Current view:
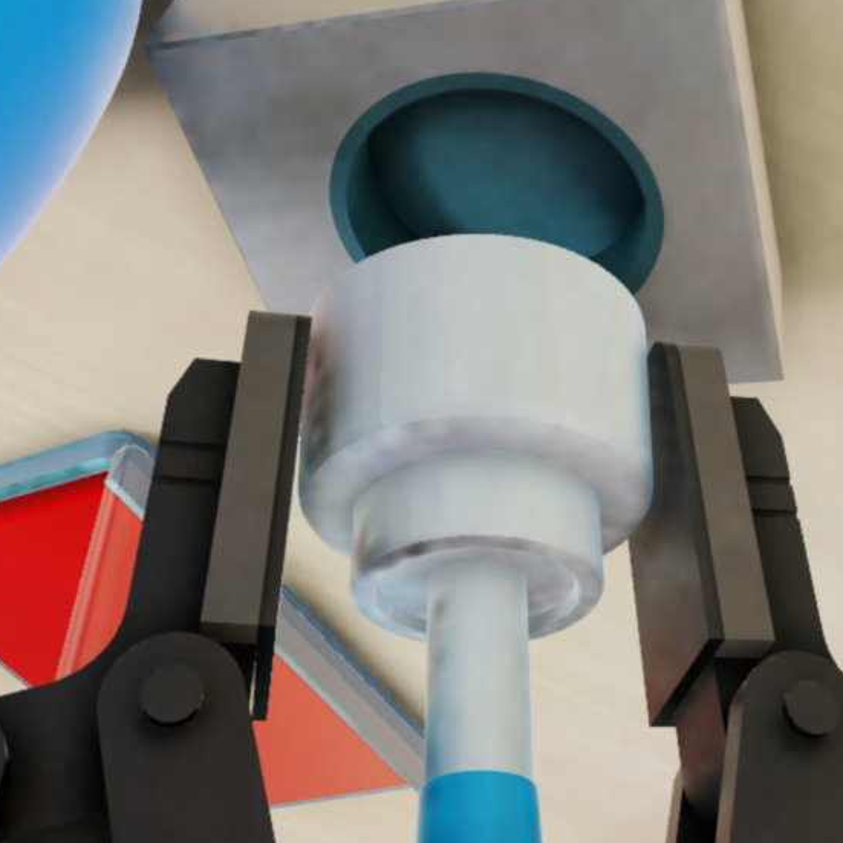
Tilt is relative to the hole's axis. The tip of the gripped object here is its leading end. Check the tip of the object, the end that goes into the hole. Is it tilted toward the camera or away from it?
Toward the camera
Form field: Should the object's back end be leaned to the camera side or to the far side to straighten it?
The back end should be leaned 8° to the camera side.
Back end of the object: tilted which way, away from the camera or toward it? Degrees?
Away from the camera, 8°
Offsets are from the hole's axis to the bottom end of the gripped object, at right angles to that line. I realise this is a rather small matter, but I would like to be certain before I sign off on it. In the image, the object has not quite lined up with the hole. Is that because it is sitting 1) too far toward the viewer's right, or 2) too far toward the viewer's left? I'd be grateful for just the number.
1
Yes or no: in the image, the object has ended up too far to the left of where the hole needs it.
No
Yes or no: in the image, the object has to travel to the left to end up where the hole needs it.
Yes
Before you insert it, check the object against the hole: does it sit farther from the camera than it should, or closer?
Closer
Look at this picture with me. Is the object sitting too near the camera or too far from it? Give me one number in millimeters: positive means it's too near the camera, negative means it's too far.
+3.3 mm
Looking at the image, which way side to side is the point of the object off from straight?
Left
